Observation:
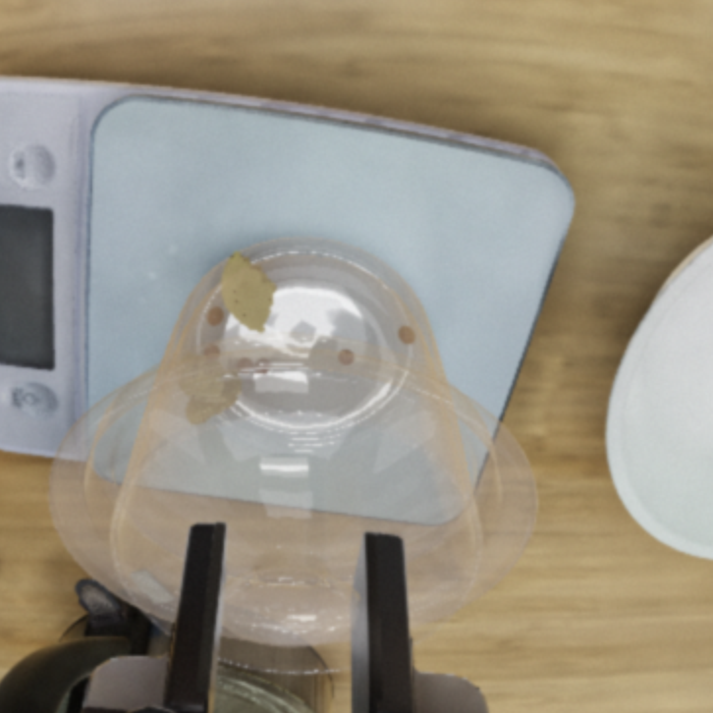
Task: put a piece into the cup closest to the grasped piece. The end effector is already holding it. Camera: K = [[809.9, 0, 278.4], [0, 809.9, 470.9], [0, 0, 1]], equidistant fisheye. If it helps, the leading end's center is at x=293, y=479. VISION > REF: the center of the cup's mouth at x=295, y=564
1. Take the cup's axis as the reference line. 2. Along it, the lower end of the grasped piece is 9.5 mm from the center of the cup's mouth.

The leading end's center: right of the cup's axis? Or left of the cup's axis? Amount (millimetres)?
Left, 1.2 mm
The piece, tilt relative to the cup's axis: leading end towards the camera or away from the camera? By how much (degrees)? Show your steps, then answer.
Leading end at x=293, y=479
30 mm back along its center line: x=288, y=613
If it were straight, that would be at x=288, y=592
The difference has a component of 24.6 px away from the camera
At about 3.75 px/mm, that's 24.6 / 3.75 = 6.6 mm
Its tail end leans asin(6.6 / 30) = 13° that way, so its leading end points towards the camera
Answer: Towards, 13 degrees
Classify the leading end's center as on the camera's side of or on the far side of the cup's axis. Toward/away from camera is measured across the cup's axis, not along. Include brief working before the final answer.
Leading end at x=293, y=479, cup at x=295, y=564
Gap along the axis ≈ 9.5 mm
Pushed straight in, it lands at x=294, y=450
Its miss has a component of 113.3 px towards the camera
Scale that way ≈ 3.34 px/mm
Offset = 113.3 / 3.34 = 33.9 mm
Answer: Camera's side
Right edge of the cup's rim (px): x=474, y=570
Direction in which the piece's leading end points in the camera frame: [0.04, -0.79, 0.61]
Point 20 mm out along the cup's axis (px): x=292, y=629
